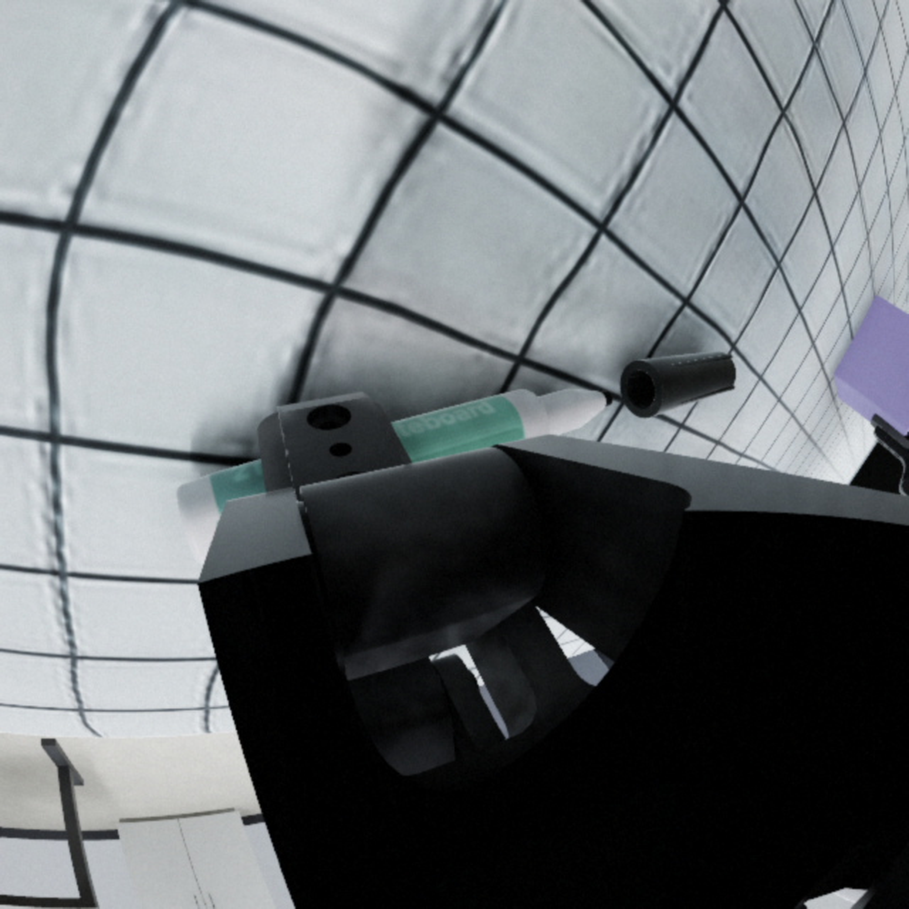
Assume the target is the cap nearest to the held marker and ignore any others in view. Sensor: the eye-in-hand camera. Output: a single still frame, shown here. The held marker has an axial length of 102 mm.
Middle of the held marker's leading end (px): (607, 398)
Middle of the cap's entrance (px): (640, 389)
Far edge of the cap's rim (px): (627, 392)
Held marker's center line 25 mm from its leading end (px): (536, 419)
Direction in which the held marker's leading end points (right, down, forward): [0.85, -0.27, 0.45]
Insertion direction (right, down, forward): [0.88, -0.23, 0.40]
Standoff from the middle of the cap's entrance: 9.1 mm
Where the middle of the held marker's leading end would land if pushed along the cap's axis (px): (630, 392)
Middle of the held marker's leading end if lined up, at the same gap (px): (617, 394)

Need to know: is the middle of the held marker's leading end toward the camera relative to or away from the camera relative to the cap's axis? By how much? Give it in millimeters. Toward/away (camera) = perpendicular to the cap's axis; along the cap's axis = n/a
4.0 mm away

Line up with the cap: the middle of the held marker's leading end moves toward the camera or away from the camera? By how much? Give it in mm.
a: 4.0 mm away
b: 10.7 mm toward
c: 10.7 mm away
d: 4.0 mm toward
d

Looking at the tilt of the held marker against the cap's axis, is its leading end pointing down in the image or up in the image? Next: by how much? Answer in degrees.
2.3 deg up

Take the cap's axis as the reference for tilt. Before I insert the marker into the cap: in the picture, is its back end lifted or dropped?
Dropped

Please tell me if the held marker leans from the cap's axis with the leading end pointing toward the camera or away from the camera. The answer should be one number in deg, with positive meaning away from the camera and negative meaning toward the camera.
2.8

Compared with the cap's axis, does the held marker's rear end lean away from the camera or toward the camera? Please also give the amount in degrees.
2.8 deg toward
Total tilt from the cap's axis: 3.6 deg
